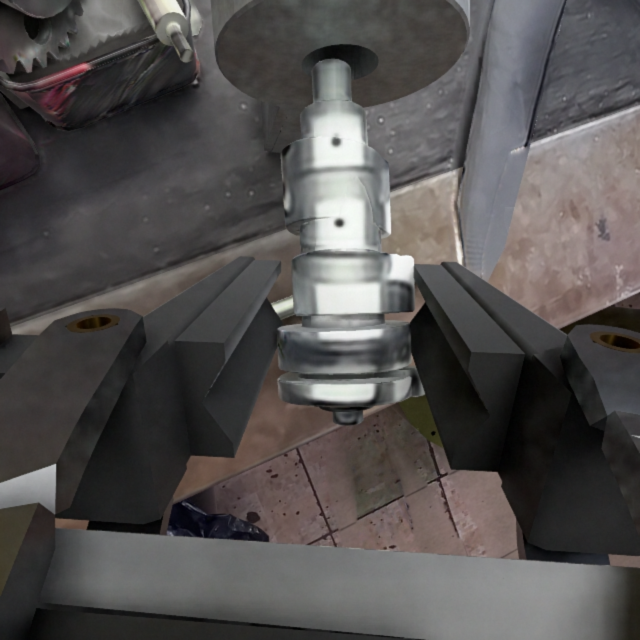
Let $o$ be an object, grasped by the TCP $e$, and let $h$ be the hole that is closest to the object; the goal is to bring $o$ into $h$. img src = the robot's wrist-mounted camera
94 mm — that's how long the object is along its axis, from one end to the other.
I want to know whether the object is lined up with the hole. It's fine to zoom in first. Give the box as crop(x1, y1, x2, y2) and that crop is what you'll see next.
crop(160, 20, 500, 360)
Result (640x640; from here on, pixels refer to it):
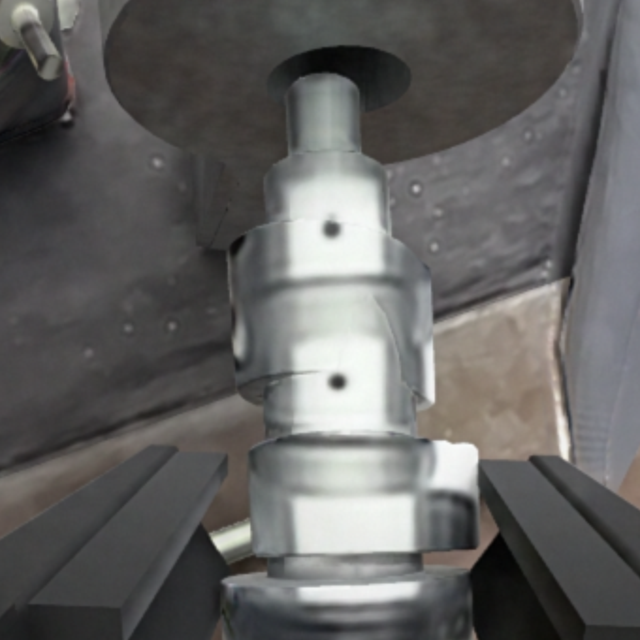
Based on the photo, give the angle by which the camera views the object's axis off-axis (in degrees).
61°
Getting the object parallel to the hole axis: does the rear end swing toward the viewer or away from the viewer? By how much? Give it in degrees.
away, 4°
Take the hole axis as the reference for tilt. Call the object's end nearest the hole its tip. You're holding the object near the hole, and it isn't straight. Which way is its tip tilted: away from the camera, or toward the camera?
away
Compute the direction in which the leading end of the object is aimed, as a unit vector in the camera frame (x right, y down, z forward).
[-0.04, -1.00, -0.07]
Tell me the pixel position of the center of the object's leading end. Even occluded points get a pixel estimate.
(322, 92)
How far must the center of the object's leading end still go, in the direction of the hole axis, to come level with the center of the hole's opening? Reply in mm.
0 mm
